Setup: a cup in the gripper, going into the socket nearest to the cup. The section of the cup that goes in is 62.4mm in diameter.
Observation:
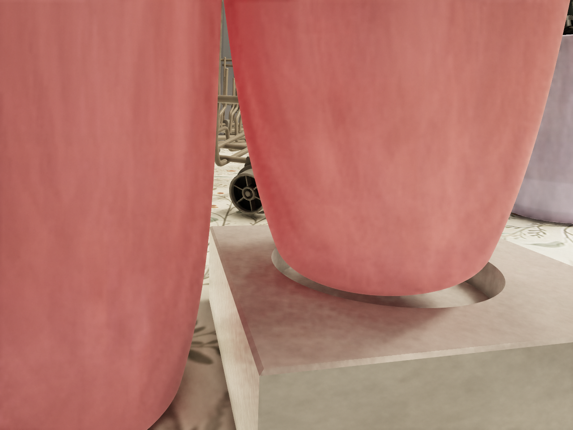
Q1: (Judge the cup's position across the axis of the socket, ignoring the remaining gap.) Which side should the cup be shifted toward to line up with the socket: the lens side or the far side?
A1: the far side
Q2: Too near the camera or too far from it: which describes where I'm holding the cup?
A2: Too near the camera.
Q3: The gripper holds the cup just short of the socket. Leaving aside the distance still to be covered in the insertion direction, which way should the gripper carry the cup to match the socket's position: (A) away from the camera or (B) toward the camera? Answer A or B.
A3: A
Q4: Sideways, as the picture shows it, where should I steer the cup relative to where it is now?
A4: Further right
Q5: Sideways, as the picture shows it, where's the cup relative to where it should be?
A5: Too far left
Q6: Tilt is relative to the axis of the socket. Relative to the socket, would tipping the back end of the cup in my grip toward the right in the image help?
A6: Yes
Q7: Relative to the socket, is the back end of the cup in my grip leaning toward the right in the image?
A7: No
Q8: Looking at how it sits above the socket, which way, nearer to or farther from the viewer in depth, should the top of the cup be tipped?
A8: Away from the viewer
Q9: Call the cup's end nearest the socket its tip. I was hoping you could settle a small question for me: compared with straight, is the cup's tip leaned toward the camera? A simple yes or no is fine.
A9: No
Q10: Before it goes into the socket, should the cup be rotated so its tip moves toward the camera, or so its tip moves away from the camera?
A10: It should be rotated so its tip moves toward the camera.
